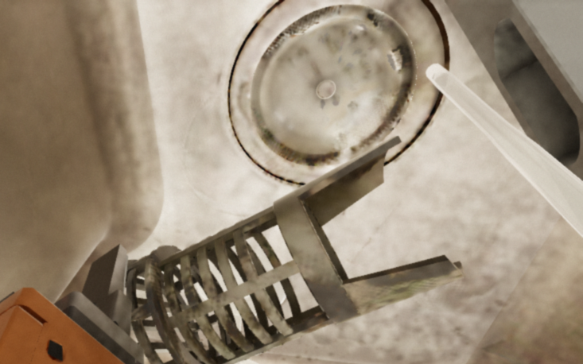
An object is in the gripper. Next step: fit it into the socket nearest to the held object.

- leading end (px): [431, 203]
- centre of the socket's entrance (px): [532, 94]
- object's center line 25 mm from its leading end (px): [357, 237]
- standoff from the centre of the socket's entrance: 38 mm
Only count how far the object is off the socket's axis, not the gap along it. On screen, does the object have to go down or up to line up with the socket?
Up
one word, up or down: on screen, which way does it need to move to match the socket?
up
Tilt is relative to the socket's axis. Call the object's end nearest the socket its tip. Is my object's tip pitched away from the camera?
Yes.
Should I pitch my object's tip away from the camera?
No.
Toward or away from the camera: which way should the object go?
Away from the camera
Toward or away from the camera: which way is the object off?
Toward the camera
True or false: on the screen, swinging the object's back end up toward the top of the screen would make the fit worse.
False
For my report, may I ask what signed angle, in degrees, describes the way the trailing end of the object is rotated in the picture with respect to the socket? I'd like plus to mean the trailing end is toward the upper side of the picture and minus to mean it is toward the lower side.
-4°
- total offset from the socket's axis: 29 mm
